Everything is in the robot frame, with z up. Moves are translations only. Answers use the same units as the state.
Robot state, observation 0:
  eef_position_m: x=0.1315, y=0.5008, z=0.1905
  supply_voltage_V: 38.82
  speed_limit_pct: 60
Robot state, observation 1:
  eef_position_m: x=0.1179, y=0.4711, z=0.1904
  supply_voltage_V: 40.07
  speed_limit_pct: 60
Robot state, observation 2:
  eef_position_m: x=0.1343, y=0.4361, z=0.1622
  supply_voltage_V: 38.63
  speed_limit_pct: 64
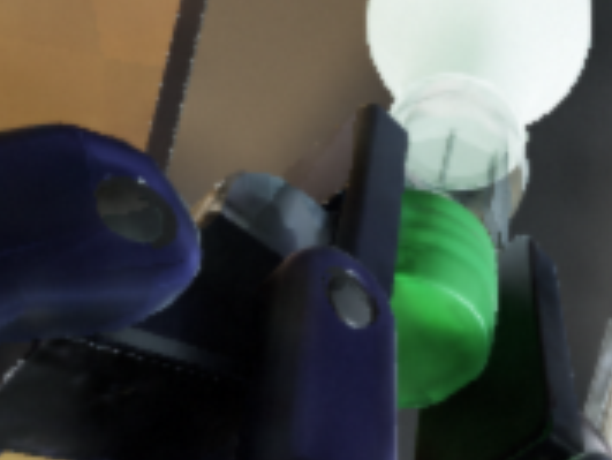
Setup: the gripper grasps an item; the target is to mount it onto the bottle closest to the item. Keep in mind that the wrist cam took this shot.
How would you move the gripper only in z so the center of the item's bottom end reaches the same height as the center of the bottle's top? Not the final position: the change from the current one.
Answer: x=0.0000, y=0.0000, z=-0.0041
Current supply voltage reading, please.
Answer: 38.63 V
